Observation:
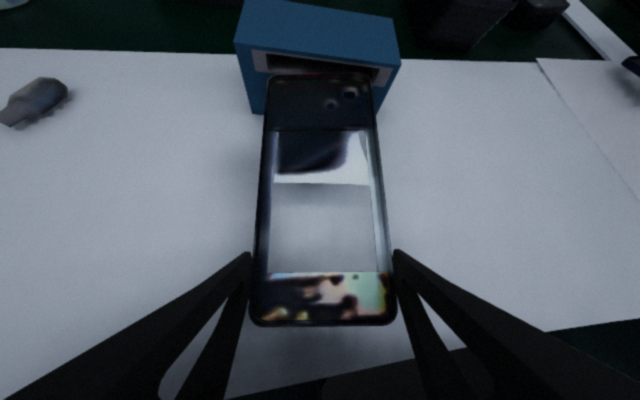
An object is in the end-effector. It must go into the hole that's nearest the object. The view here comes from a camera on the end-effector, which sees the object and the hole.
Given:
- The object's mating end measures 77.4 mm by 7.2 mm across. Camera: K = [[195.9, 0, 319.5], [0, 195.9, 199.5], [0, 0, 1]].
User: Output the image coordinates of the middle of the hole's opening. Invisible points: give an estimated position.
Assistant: (323, 69)
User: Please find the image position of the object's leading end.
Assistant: (319, 76)
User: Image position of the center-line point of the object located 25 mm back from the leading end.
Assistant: (319, 103)
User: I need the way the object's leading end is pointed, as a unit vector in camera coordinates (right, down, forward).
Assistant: [-0.01, -0.96, 0.29]
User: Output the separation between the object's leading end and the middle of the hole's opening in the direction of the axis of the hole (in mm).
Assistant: 2
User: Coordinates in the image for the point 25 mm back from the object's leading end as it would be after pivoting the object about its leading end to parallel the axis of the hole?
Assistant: (318, 101)
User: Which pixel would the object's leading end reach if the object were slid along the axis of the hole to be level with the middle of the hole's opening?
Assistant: (319, 74)
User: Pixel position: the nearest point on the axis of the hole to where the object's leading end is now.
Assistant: (323, 71)
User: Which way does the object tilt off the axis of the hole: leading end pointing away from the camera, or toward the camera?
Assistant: toward
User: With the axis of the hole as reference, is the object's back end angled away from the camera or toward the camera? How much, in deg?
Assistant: 4 degrees away
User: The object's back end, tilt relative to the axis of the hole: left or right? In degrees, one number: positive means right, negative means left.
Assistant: 2
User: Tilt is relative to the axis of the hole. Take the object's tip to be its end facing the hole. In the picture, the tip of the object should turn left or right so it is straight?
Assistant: right
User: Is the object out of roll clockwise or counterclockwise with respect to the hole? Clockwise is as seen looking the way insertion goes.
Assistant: counterclockwise
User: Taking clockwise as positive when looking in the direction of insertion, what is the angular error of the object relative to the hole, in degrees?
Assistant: -7°
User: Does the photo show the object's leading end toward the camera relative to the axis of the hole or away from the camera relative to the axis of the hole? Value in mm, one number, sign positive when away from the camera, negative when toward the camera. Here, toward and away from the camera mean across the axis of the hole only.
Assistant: 4
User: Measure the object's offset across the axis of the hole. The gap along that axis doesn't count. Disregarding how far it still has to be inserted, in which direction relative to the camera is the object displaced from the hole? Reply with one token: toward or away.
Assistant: away
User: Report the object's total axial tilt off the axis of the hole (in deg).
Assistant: 5
